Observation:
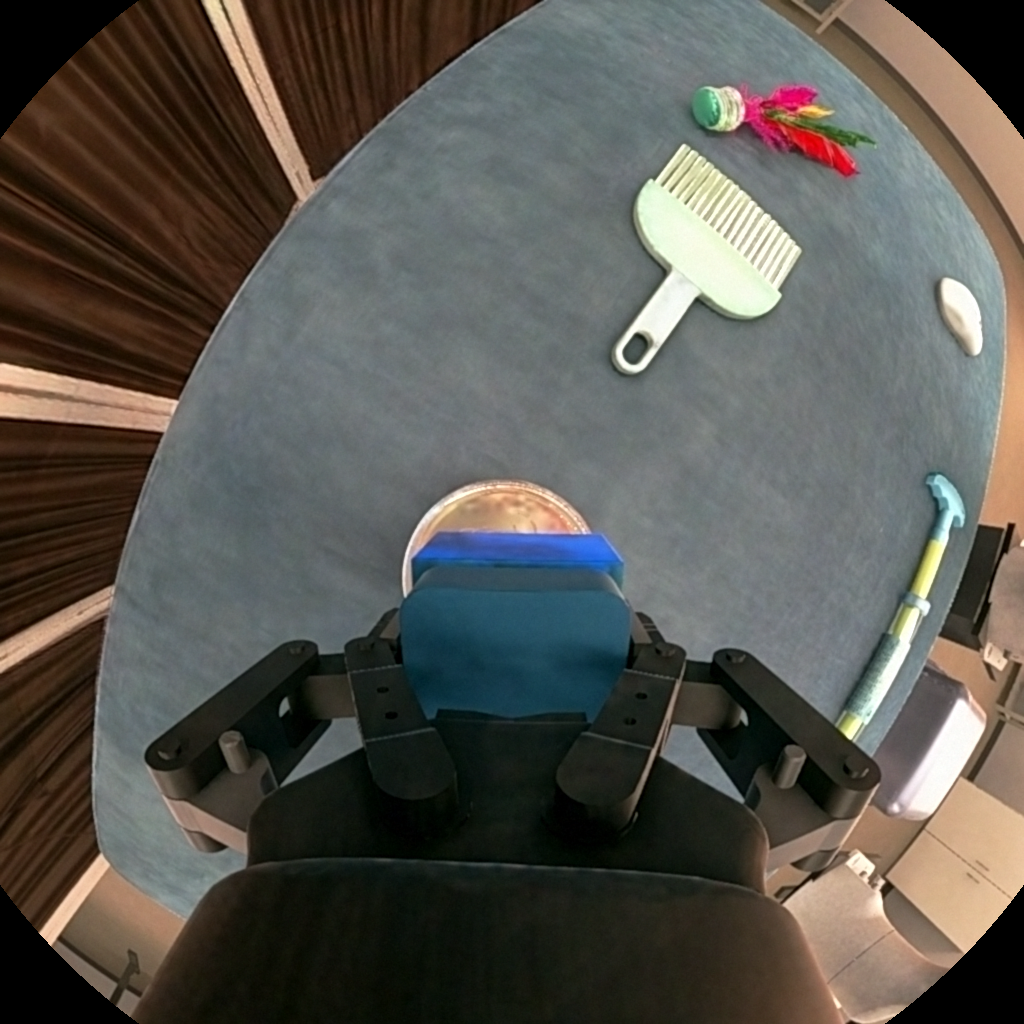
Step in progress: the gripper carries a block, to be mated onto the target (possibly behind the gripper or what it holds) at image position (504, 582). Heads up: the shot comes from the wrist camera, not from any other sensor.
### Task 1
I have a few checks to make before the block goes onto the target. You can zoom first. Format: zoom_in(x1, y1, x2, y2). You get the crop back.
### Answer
zoom_in(270, 420, 650, 800)
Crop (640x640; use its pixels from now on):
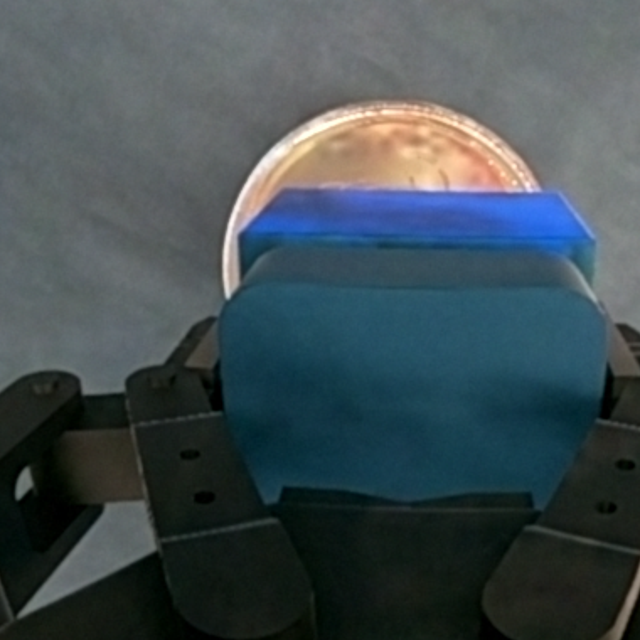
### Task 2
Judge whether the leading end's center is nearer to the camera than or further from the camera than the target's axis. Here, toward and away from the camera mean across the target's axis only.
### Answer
Further
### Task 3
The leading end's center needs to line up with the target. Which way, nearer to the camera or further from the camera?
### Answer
Nearer
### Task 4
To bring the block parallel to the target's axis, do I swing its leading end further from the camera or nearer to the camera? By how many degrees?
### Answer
Further, 0.9 degrees
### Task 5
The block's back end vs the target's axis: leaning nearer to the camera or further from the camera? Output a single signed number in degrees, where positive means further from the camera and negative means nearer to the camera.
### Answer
0.9
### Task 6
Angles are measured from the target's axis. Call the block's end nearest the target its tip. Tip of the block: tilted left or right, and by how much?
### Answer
Right by 8.9°
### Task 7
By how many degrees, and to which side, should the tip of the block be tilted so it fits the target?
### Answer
8.9° to the left
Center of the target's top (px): [394, 273]
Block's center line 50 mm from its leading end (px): [411, 436]
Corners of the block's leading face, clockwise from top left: [279, 187], [562, 192], [543, 439], [290, 433]
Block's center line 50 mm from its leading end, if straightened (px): [454, 418]
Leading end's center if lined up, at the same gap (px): [399, 287]
